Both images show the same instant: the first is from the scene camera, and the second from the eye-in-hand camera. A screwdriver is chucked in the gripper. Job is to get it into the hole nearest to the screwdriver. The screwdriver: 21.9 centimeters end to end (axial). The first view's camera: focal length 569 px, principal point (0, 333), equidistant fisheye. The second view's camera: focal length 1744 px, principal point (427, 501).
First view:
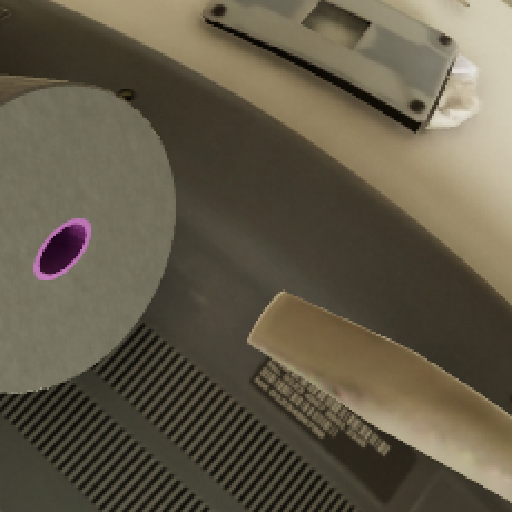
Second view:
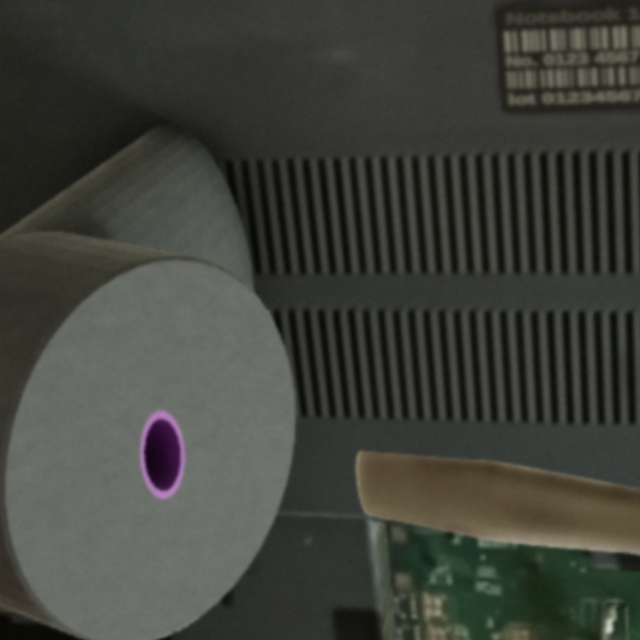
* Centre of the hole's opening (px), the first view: (63, 249)
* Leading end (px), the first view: (264, 315)
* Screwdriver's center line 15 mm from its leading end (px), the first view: (383, 379)
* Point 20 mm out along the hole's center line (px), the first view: (159, 300)
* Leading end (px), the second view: (361, 483)
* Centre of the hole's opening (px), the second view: (162, 455)
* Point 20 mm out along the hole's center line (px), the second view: (282, 490)
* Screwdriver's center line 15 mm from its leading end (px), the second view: (479, 498)
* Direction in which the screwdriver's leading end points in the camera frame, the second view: [-0.84, -0.11, 0.53]
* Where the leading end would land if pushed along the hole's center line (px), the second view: (153, 424)
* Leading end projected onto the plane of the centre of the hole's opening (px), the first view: (80, 226)
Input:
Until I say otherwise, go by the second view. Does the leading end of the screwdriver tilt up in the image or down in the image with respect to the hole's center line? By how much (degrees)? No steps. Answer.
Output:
7° down
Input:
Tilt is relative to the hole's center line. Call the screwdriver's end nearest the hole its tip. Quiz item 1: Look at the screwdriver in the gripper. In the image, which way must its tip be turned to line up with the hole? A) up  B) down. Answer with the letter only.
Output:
A
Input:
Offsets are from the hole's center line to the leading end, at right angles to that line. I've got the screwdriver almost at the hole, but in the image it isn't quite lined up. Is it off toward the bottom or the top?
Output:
top
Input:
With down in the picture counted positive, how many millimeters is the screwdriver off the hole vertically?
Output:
-3 mm
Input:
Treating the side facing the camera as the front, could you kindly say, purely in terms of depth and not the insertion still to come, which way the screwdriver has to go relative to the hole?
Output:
Toward the back
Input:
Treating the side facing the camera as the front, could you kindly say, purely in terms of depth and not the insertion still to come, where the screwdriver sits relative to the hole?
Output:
In front of it
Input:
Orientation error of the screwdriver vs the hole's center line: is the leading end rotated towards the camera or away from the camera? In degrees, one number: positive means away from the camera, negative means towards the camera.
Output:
-4
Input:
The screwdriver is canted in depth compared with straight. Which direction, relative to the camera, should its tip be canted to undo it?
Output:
Away from the camera
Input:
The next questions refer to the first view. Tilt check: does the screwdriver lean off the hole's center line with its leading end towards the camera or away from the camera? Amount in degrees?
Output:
8° towards
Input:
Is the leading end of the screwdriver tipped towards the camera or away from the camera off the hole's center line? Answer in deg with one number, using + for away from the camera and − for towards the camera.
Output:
-8
